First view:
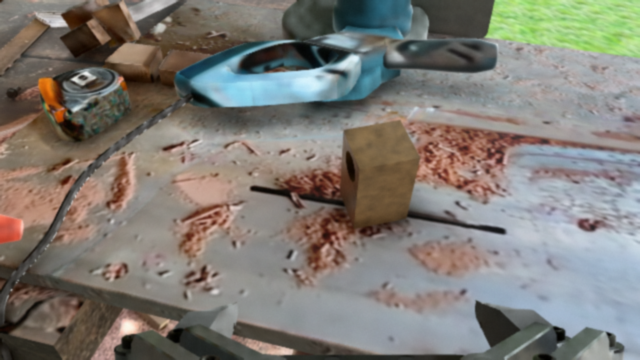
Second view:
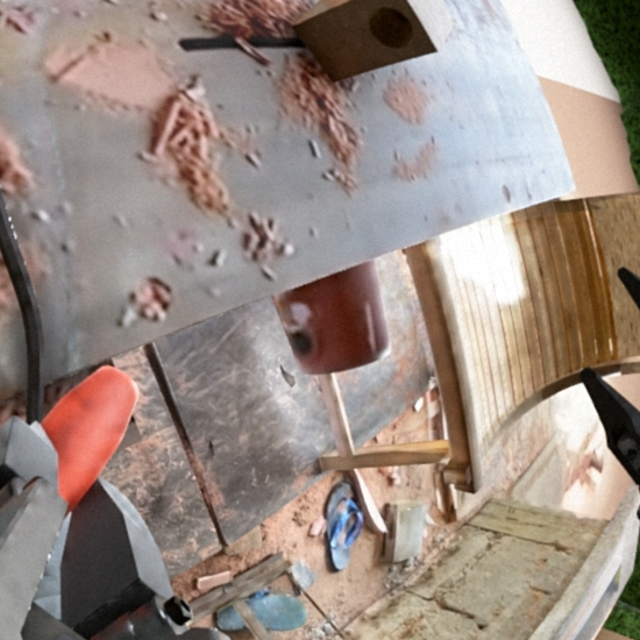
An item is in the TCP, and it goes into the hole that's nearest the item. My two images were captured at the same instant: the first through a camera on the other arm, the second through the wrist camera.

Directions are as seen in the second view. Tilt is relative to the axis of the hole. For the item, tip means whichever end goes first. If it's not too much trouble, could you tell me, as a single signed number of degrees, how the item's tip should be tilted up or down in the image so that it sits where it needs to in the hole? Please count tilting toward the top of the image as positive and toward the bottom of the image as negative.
+15.4°
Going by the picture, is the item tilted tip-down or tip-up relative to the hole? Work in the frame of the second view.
tip-down
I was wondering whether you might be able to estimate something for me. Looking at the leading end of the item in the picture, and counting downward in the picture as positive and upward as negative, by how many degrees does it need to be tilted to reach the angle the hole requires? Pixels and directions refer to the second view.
-15.4°
